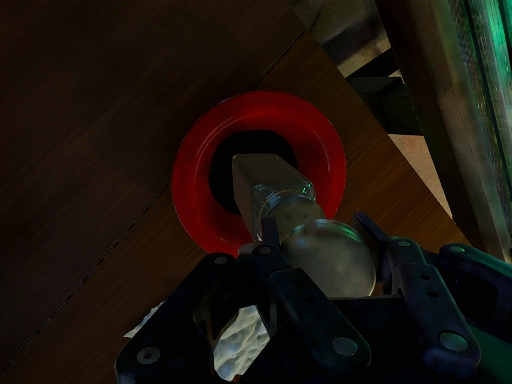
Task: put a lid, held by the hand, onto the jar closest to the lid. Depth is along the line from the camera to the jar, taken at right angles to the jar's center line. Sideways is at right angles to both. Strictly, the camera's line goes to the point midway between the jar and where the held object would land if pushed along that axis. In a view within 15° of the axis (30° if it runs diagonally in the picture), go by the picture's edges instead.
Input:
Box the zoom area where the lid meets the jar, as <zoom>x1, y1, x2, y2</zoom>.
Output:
<zoom>210, 150, 390, 330</zoom>
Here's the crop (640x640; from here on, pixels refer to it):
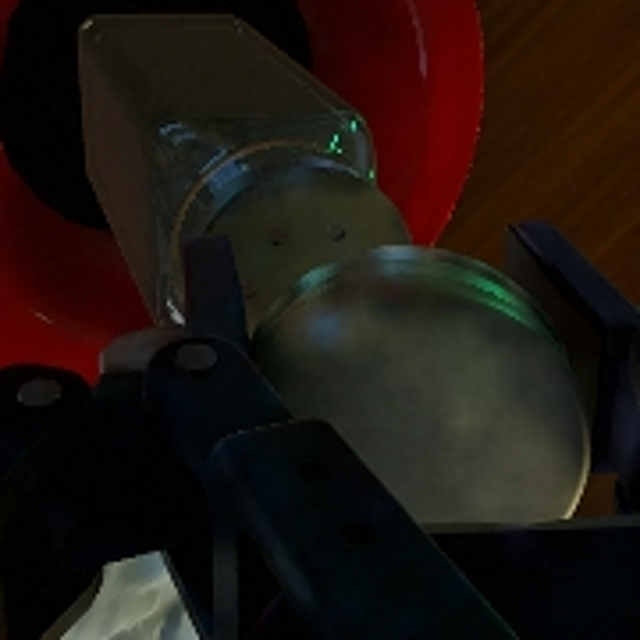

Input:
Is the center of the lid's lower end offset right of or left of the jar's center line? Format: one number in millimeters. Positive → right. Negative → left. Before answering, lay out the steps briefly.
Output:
Leading end at (404, 401), jar at (306, 286)
Gap along the axis ≈ 36.0 mm
Pushed straight on, it lands at (305, 287)
Its miss has a component of 2.0 px left
Scale that way ≈ 5.93 px/mm
Offset = 2.0 / 5.93 = 0.3 mm
Final answer: -0.3

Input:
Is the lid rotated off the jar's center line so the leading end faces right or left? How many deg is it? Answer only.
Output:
11° right

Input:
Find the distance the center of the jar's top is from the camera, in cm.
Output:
18.0 cm

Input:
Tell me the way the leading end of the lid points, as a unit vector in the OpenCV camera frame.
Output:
[0.00, -0.32, 0.95]

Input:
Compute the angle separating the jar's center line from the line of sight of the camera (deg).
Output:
34
